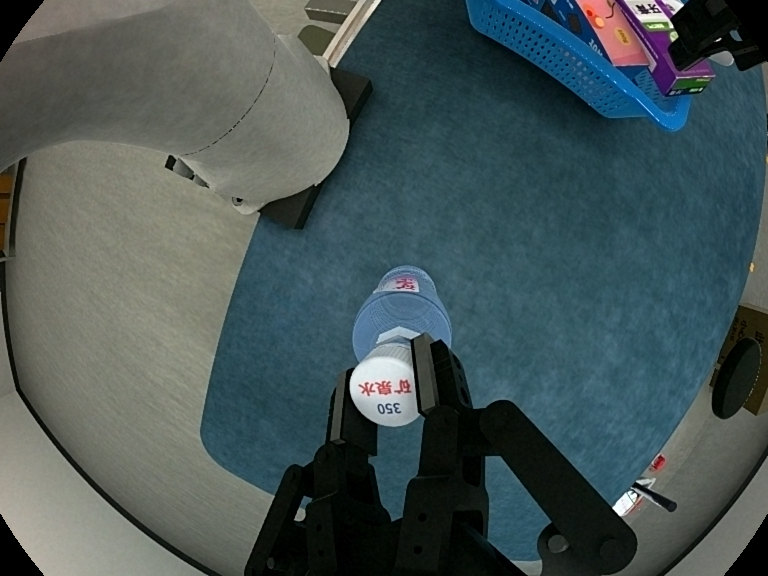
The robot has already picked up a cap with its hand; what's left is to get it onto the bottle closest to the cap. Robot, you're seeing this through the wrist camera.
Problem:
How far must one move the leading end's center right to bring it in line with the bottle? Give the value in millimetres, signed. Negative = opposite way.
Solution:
0.2

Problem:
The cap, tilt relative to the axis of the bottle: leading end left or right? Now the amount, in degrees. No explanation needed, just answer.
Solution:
12.7° right

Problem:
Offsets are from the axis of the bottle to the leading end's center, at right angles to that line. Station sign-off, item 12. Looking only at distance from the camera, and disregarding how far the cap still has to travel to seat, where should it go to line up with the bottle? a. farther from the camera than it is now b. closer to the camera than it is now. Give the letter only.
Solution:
b

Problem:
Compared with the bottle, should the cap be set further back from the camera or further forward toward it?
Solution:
Further forward

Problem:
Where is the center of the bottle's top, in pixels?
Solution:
(399, 363)

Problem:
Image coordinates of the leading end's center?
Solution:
(397, 377)

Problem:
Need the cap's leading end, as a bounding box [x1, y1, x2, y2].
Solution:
[362, 343, 433, 408]

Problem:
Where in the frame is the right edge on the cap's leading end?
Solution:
(433, 384)

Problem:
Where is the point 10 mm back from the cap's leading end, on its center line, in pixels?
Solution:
(390, 387)

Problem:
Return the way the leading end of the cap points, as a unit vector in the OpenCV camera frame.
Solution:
[0.31, -0.15, 0.94]

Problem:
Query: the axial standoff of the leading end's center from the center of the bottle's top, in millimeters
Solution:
5.9

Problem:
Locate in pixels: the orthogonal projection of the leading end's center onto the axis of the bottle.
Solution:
(398, 368)

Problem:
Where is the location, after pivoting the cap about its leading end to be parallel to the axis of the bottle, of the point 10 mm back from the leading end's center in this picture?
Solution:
(395, 387)

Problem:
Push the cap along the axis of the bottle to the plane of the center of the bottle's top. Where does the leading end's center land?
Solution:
(397, 371)
